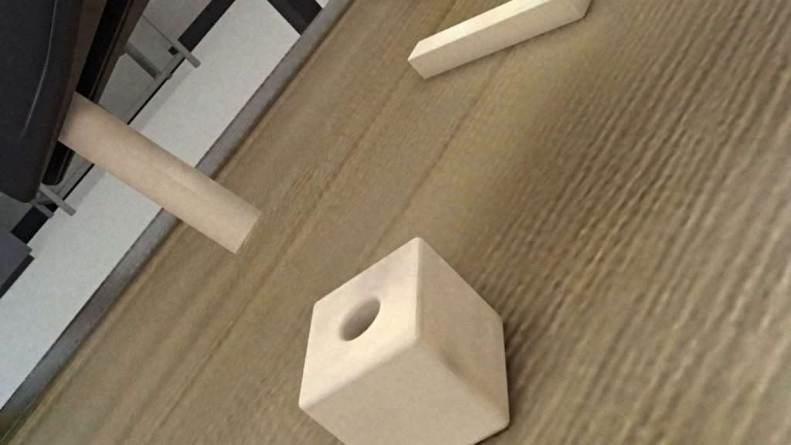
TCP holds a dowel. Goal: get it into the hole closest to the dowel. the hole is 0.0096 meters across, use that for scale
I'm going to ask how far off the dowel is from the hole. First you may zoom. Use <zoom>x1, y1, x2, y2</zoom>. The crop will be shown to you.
<zoom>120, 55, 510, 445</zoom>
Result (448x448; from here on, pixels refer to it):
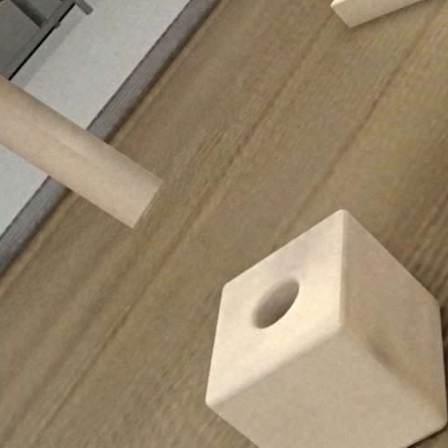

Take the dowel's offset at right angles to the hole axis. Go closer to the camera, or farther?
Closer.

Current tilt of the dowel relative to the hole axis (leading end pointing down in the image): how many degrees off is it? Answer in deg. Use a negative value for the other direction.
-9

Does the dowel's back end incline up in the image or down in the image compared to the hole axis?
down

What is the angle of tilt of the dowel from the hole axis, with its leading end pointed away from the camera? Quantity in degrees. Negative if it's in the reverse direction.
-21

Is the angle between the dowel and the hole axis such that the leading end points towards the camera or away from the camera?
towards

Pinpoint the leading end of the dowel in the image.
(150, 206)

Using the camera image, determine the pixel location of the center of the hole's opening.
(273, 301)

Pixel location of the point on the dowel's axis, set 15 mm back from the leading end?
(68, 153)

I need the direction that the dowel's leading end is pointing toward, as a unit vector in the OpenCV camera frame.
[0.83, 0.55, 0.09]

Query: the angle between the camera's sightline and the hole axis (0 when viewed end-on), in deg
62

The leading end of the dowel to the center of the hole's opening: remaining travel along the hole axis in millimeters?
26.8 mm

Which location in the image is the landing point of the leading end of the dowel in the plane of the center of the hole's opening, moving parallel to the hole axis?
(265, 307)

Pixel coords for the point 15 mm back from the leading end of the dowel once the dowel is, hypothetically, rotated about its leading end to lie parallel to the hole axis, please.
(79, 142)
